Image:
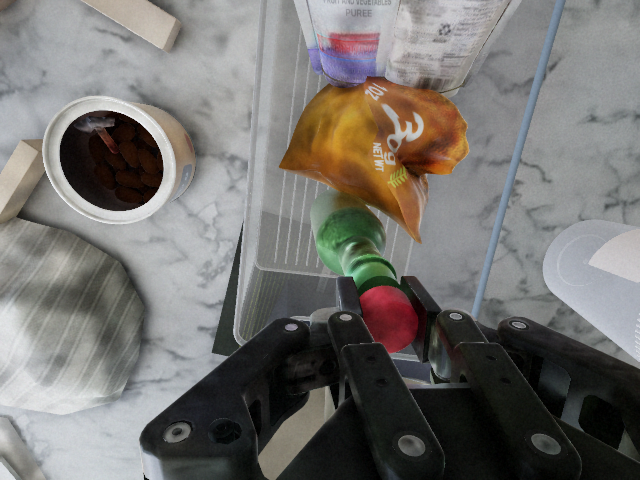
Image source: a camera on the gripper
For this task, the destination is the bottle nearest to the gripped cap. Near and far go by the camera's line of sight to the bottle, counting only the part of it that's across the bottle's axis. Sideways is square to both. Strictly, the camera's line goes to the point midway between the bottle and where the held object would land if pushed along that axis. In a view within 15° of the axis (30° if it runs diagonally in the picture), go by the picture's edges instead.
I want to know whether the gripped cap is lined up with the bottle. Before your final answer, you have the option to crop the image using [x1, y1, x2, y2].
[320, 270, 420, 370]
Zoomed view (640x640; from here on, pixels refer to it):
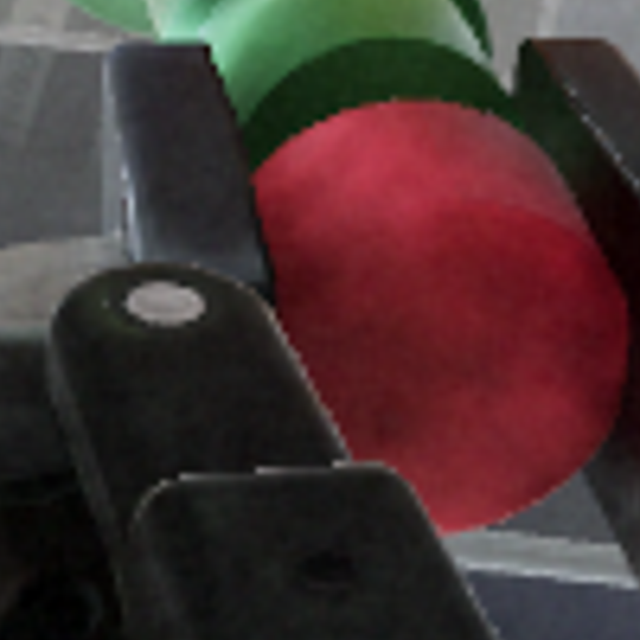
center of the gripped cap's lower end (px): (395, 260)
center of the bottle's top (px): (380, 178)
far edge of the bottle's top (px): (441, 299)
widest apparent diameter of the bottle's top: 306 px
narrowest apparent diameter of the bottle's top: 273 px
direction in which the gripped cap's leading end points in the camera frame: [-0.06, -0.35, 0.93]
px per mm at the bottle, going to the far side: 13.0
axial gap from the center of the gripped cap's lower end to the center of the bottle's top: 10 mm
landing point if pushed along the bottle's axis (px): (362, 194)
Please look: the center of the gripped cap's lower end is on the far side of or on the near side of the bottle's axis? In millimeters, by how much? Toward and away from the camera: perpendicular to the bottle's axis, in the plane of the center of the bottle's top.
far side, 1 mm
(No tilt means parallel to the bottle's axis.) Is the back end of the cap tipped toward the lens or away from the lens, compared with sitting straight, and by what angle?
Away from the lens, 4°
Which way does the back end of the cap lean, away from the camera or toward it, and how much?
Away from the camera, 4 degrees.
